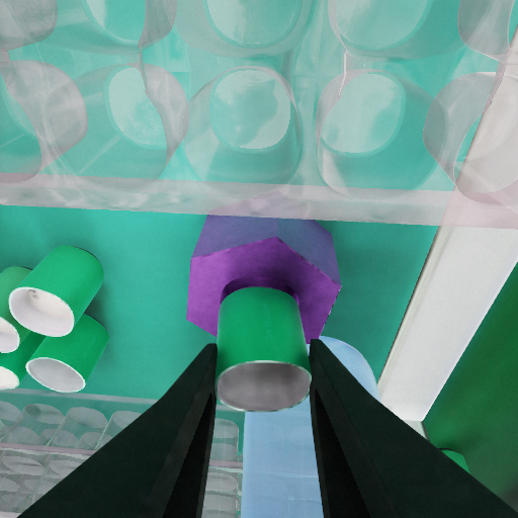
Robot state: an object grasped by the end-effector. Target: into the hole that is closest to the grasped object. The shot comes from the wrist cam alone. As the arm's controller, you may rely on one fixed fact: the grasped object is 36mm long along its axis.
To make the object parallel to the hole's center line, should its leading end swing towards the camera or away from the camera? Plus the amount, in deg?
0°
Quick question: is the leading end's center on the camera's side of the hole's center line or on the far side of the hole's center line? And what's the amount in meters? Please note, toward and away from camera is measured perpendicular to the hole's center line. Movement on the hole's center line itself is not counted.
0.002 m to the camera's side
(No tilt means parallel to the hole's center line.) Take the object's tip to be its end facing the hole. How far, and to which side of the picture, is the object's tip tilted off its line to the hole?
7° to the left
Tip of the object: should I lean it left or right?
Right.
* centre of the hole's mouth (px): [259, 304]
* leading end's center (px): [258, 306]
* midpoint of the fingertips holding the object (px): [263, 356]
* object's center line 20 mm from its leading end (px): [261, 348]
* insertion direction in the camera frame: [0.07, -0.60, 0.80]
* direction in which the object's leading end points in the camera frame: [-0.05, -0.61, 0.79]
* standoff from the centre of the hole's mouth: 0.003 m
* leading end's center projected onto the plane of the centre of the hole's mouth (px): [258, 301]
